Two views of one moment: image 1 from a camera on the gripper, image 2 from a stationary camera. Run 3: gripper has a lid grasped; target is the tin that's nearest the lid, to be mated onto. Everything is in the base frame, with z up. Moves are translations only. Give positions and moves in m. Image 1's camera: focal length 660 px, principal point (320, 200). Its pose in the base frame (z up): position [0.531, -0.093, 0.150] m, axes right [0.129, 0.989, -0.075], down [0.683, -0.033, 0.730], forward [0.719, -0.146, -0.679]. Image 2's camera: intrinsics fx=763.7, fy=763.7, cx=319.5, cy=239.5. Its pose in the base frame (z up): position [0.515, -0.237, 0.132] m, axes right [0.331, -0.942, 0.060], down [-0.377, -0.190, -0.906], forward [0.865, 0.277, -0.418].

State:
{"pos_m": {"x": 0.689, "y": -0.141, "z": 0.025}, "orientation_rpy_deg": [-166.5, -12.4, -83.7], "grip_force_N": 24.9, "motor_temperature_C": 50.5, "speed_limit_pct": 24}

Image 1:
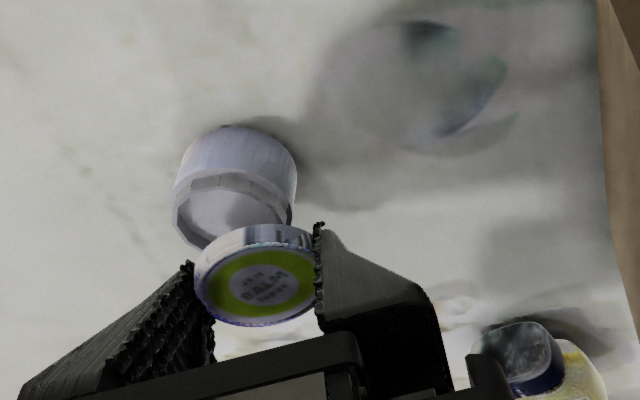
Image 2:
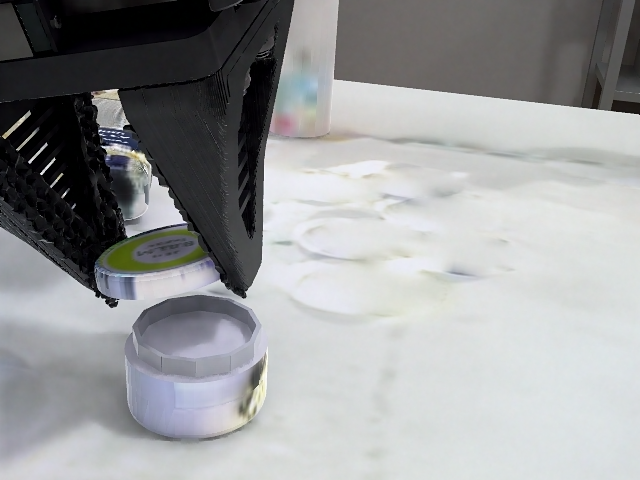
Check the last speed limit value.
24%
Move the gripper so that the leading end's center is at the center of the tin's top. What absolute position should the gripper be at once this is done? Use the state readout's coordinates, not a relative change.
{"x": 0.682, "y": -0.152, "z": 0.013}
